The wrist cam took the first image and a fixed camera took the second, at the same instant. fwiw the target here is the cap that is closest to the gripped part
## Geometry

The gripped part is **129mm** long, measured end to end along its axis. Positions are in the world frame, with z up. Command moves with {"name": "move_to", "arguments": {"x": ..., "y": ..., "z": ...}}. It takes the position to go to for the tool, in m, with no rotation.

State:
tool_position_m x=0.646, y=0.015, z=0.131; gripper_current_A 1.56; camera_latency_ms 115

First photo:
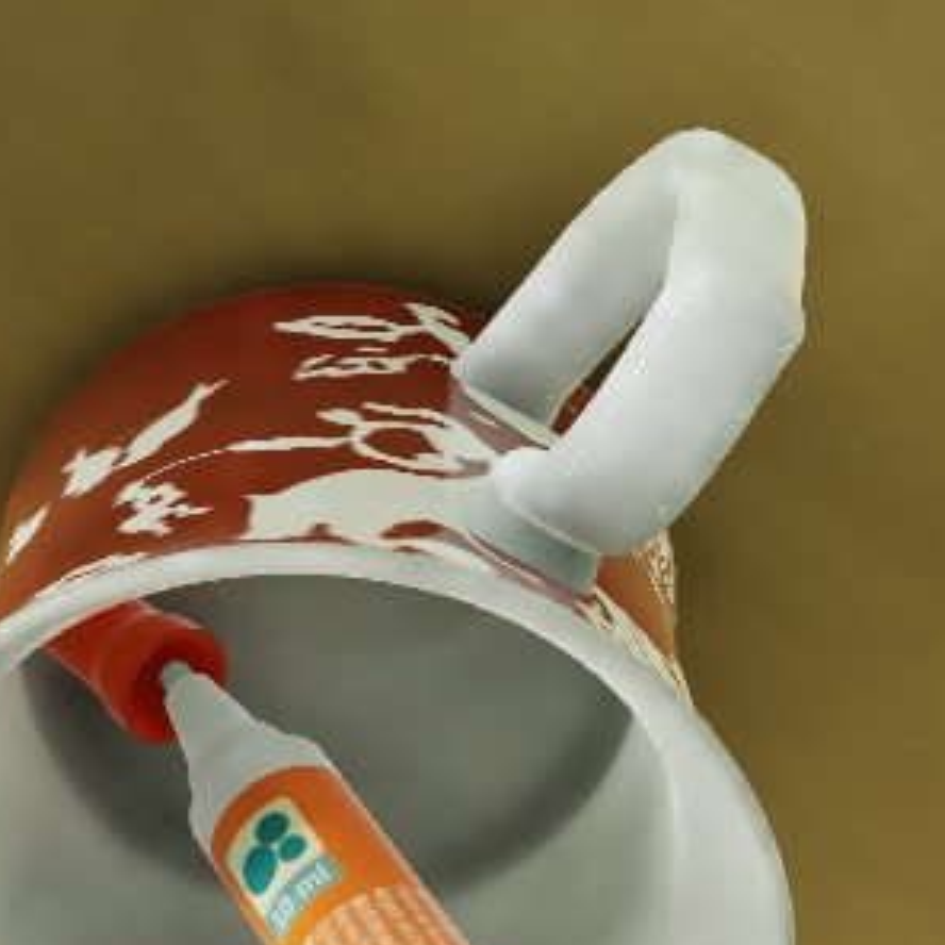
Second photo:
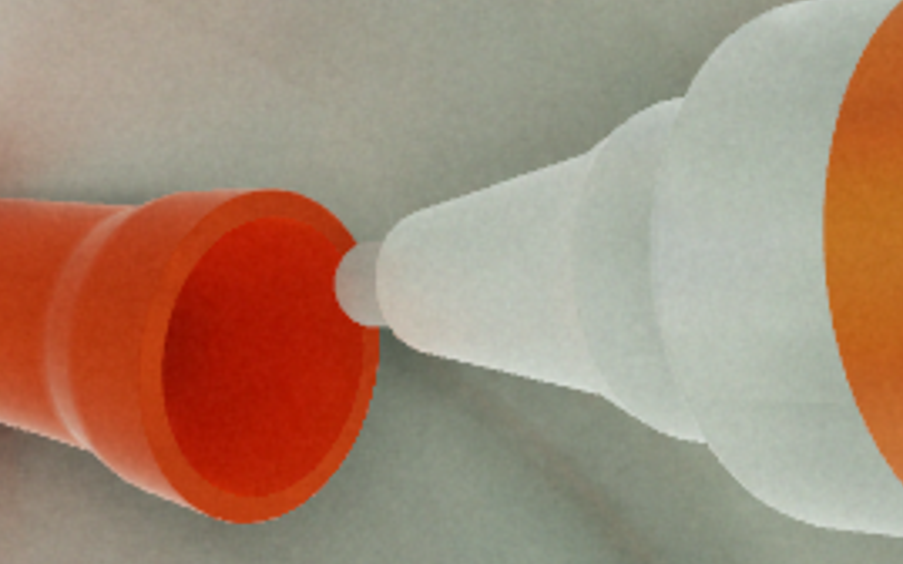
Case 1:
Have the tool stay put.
{"name": "move_to", "arguments": {"x": 0.646, "y": 0.015, "z": 0.131}}
